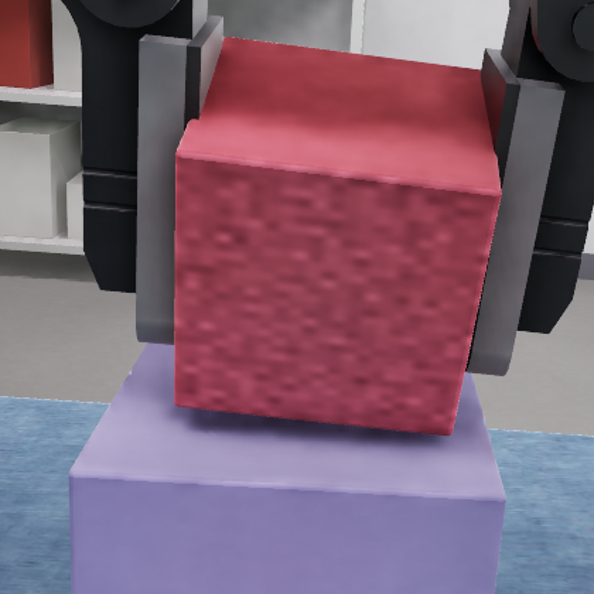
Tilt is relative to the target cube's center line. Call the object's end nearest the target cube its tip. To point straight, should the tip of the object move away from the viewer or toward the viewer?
toward

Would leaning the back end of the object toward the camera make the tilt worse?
Yes

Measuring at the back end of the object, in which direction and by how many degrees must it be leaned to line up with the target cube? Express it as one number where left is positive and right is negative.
+2°

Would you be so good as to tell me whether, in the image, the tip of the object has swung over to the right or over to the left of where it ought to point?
It has swung 2° over to the left.

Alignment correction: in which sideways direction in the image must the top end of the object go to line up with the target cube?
Left

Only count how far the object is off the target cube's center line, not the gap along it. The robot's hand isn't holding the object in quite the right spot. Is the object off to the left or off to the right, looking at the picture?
It's off to the right.

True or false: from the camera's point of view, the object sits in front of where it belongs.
False

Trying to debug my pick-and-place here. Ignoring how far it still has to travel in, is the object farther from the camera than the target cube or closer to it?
Farther

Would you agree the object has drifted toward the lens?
No

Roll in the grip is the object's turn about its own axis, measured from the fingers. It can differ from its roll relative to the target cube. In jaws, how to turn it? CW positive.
-2°
